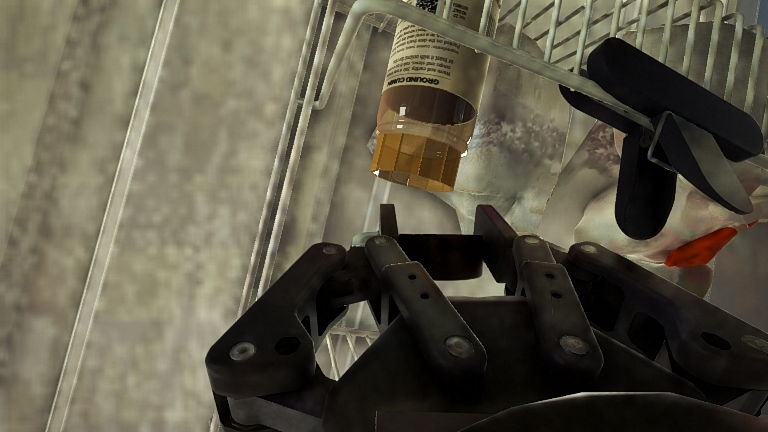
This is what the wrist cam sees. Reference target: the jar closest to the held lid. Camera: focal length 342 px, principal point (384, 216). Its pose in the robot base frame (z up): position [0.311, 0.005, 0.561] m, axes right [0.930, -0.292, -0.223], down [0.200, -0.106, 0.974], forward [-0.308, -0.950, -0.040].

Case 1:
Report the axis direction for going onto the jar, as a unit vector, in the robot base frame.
[0.00, 0.00, -1.00]

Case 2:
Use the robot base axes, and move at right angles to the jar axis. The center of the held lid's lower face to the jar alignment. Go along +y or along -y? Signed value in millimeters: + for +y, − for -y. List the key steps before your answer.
Move right ≈ -16.3 mm, along [0.98, -0.20, 0.00]
Move to the far side ≈ -15.1 mm, along [-0.20, -0.98, 0.00]
y: -16.3 × -0.2 + -15.1 × -0.98 = 18.1 mm
So: +18.1

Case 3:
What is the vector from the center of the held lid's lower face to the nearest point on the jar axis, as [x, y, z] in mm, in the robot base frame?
[-12.9, 18.0, 0.0]

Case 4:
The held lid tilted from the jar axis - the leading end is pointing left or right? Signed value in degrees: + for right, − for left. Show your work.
Leading end at (435, 234)
10 mm back along its center line: (435, 254)
If it were straight, that would be at (431, 254)
The difference has a component of 4.4 px right
At about 2.08 px/mm, that's 4.4 / 2.08 = 2.1 mm
Its rear end leans asin(2.1 / 10) = 12° that way, so its leading end points left
So: -12

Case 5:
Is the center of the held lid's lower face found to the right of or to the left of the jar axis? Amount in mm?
right, 16.3 mm

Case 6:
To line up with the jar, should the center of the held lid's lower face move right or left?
left

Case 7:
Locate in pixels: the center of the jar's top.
(411, 181)

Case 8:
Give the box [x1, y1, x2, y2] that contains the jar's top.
[370, 169, 453, 192]

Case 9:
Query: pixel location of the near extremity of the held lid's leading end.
(438, 234)

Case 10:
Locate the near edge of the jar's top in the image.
(411, 173)

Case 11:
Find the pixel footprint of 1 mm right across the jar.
2.2

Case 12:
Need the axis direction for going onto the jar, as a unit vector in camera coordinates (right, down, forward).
[0.22, -0.97, 0.04]

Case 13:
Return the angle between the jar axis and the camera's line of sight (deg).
81°

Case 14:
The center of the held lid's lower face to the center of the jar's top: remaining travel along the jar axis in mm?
20.5 mm

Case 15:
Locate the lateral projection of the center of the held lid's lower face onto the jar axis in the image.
(401, 225)

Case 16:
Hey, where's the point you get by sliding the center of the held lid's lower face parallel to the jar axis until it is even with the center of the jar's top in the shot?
(444, 193)
